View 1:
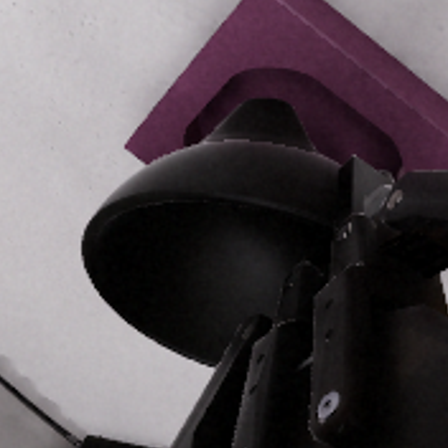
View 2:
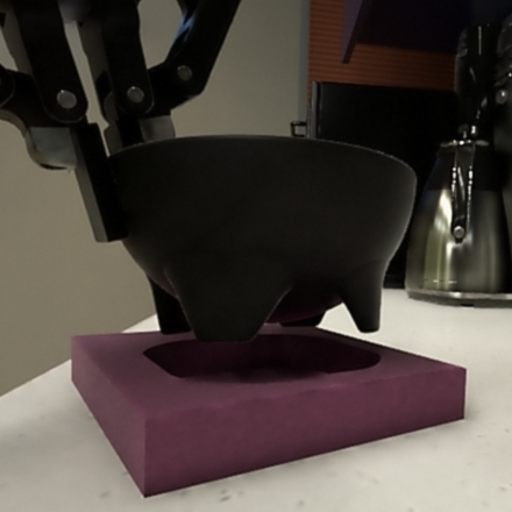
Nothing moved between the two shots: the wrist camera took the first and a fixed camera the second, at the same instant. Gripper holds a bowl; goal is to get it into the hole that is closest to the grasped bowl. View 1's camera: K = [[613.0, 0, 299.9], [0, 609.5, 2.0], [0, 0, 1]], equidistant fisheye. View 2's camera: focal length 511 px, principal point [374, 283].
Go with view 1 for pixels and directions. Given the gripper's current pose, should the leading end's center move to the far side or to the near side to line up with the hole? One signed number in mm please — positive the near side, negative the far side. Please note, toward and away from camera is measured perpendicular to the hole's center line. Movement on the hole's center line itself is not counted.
3.3
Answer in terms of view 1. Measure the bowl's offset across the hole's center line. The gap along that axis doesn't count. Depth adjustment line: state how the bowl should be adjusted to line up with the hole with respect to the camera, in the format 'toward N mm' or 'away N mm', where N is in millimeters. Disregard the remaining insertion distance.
toward 3.3 mm
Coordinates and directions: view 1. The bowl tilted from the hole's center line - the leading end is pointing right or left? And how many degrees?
Left, 6 degrees
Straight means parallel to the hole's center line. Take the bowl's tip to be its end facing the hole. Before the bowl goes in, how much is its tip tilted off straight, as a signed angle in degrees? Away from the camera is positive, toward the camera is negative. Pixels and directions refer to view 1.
-3°
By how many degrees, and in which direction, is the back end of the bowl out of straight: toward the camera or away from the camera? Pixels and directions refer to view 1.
3°, away from the camera
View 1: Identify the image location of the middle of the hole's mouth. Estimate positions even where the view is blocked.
[288, 163]
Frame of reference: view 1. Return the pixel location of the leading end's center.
[282, 181]
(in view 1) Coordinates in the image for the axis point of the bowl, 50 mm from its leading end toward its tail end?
[255, 281]
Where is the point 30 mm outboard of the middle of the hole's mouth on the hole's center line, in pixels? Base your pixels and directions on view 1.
[268, 213]
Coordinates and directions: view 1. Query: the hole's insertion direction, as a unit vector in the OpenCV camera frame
[0.25, -0.43, 0.87]
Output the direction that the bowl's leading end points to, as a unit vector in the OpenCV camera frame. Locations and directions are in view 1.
[0.17, -0.50, 0.85]
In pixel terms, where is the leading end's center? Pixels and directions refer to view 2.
[269, 332]
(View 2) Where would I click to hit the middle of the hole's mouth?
[264, 353]
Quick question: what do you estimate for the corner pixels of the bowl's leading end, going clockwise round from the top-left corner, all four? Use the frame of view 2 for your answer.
[153, 333], [306, 325], [396, 332], [209, 345]
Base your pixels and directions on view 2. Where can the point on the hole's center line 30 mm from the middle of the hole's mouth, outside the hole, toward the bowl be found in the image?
[266, 278]
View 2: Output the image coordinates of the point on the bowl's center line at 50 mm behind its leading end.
[268, 211]
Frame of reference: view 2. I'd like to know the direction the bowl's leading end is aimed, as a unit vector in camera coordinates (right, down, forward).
[0.02, 1.00, -0.02]
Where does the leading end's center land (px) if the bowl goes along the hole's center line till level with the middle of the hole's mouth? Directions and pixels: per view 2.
[269, 351]
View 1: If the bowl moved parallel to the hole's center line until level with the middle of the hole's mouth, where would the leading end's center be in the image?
[287, 169]
